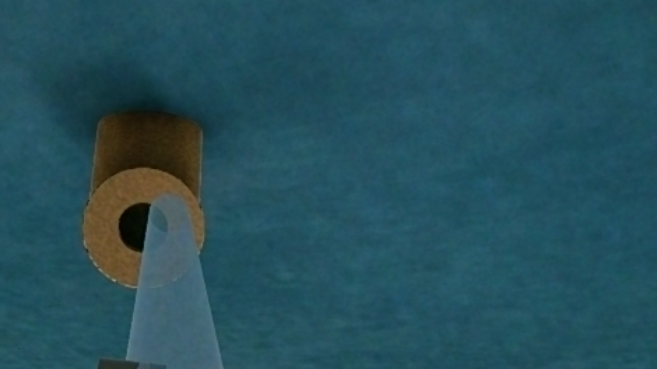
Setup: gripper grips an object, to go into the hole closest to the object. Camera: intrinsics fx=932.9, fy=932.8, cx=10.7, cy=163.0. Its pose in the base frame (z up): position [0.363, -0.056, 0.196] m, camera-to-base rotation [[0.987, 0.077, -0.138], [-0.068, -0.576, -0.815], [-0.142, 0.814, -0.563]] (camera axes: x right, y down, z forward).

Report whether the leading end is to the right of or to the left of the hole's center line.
right

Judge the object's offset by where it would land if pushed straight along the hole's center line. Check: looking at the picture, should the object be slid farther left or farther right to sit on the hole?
Farther left

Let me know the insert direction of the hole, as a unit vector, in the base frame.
[0.00, -0.82, -0.57]

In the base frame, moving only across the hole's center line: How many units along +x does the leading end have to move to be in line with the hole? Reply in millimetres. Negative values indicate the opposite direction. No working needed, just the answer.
-6.8

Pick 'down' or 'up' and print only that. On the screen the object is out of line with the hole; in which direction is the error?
up

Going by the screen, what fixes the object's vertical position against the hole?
Bring it lower

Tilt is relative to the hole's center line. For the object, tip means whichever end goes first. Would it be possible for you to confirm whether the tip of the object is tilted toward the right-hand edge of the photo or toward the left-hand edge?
It is tilted toward the right-hand edge.

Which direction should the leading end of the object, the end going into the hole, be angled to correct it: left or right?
left

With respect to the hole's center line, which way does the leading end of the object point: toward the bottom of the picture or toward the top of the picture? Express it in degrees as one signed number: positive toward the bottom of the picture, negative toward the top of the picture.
-4

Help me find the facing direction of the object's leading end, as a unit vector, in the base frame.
[0.02, -0.78, -0.63]

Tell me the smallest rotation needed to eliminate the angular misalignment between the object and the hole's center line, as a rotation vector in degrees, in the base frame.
[-4, 1, -1]

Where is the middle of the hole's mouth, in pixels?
[142, 227]

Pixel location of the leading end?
[169, 213]

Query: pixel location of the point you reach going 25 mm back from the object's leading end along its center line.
[169, 224]

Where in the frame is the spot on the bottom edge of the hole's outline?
[142, 252]

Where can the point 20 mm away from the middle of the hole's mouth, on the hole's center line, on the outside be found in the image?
[143, 232]

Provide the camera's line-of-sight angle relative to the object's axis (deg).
6°

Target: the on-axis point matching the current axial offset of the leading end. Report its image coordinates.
[142, 229]

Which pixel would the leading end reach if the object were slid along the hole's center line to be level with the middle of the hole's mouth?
[168, 211]
